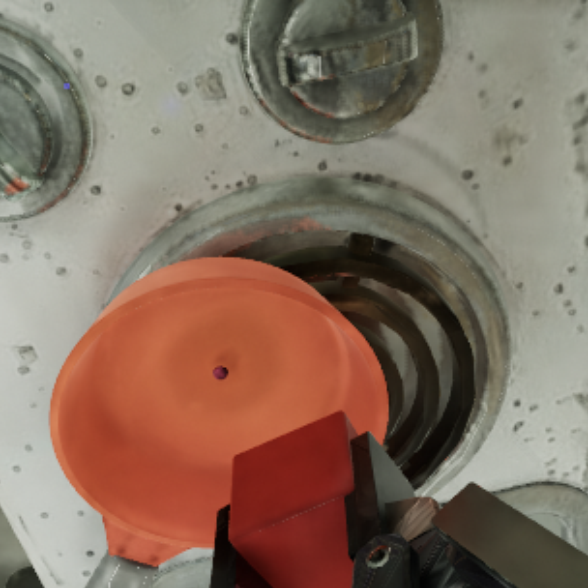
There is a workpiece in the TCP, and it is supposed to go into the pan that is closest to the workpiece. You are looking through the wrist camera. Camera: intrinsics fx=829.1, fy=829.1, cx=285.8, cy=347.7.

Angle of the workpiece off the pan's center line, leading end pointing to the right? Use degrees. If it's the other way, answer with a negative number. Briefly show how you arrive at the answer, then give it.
Leading end at (313, 472)
20 mm back along its center line: (317, 530)
If it were straight, that would be at (325, 530)
The difference has a component of 7.6 px to the left
At about 4.4 px/mm, that's 7.6 / 4.4 = 1.7 mm
Its tail end leans asin(1.7 / 20) = 5° that way, so its leading end points to the right
=> 5
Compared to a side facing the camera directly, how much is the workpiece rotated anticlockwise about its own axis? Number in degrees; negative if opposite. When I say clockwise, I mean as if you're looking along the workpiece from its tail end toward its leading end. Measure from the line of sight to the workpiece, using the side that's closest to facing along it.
23
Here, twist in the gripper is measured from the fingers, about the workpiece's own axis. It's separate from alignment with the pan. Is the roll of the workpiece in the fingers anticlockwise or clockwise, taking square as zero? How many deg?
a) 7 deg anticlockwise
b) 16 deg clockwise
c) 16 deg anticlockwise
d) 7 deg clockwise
d
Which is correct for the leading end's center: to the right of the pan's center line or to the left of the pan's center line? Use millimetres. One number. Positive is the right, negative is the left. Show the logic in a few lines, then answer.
Leading end at (313, 472), pan at (222, 427)
Gap along the axis ≈ 22.6 mm
Pushed straight in, it lands at (301, 417)
Its miss has a component of 80.2 px to the right
Scale that way ≈ 3.72 px/mm
Offset = 80.2 / 3.72 = 21.6 mm
=> 21.6
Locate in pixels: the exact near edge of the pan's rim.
(198, 288)
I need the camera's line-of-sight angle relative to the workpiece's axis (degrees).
40
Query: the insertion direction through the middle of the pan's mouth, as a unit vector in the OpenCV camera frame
[-0.11, -0.53, 0.84]
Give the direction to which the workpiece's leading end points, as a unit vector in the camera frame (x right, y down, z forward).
[-0.02, -0.52, 0.85]
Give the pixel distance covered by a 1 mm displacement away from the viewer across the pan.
3.0
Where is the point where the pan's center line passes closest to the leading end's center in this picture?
(226, 484)
